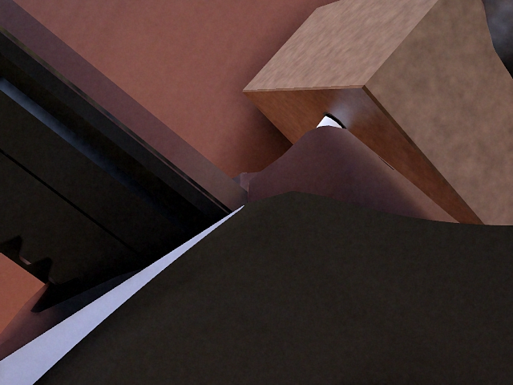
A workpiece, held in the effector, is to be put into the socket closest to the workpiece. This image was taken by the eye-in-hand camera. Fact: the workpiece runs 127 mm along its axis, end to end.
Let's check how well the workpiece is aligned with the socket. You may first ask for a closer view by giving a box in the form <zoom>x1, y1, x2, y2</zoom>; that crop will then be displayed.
<zoom>290, 60, 390, 160</zoom>
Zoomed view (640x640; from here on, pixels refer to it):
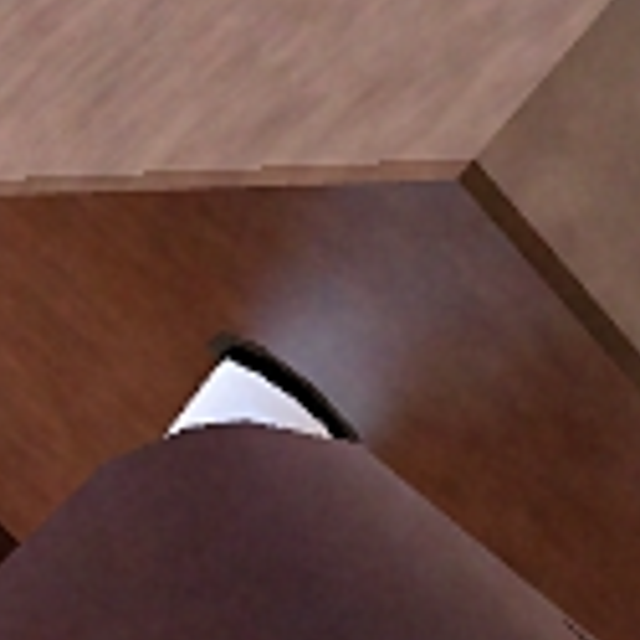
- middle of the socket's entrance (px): (287, 403)
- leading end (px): (279, 406)
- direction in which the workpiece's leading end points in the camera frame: [0.61, -0.79, 0.02]
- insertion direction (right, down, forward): [0.65, -0.75, 0.11]
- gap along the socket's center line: 0.10 cm
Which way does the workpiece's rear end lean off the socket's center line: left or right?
right
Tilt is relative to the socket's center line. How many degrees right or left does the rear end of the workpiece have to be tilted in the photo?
4° left.
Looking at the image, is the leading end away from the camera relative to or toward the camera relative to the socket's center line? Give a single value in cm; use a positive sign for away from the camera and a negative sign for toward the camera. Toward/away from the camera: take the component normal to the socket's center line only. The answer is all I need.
-0.24
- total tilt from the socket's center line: 6°
